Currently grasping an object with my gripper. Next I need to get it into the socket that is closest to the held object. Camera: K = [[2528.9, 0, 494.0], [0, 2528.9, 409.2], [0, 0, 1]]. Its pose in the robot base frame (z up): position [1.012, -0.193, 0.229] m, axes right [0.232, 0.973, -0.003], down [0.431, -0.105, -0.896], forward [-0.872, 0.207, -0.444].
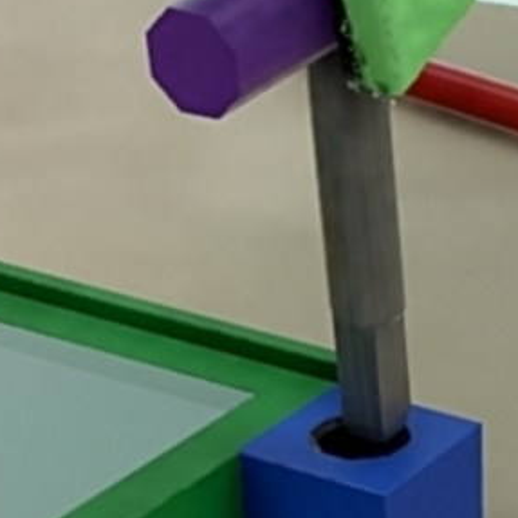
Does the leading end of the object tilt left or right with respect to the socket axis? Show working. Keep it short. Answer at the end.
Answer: Leading end at [378, 431]
50 mm back along its center line: [351, 135]
If it were straight, that would be at [370, 127]
The difference has a component of 19.0 px left
At about 6.84 px/mm, that's 19.0 / 6.84 = 2.8 mm
Its rear end leans asin(2.8 / 50) = 3° that way, so its leading end points right
Final answer: Right

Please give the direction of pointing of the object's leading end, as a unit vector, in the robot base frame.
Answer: [-0.05, 0.07, -1.00]

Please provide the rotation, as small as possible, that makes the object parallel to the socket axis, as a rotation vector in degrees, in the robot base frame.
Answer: [-4, -3, 0]

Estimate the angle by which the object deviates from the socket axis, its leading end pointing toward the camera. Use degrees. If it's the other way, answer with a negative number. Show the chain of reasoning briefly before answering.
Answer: Leading end at [378, 431]
50 mm back along its center line: [351, 135]
If it were straight, that would be at [370, 127]
The difference has a component of 7.0 px toward the camera
At about 2.35 px/mm, that's 7.0 / 2.35 = 3.0 mm
Its rear end leans asin(3.0 / 50) = 3° that way, so its leading end points away from the camera
Final answer: -3

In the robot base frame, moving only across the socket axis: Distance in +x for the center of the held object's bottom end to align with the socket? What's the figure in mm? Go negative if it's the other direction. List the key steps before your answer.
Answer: Move right ≈ -2.9 mm, along [0.18, 0.98, 0.00]
Move away from the camera ≈ 1.4 mm, along [-0.98, 0.18, 0.00]
x: -2.9 × 0.18 + 1.4 × -0.98 = -1.9 mm
Final answer: -1.9

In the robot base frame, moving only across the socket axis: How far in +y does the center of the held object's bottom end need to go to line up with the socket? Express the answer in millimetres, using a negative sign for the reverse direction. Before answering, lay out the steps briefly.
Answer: Move right ≈ -2.9 mm, along [0.18, 0.98, 0.00]
Move away from the camera ≈ 1.4 mm, along [-0.98, 0.18, 0.00]
y: -2.9 × 0.98 + 1.4 × 0.18 = -2.6 mm
Final answer: -2.6
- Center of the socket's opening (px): [360, 436]
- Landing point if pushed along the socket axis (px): [378, 439]
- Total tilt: 5°
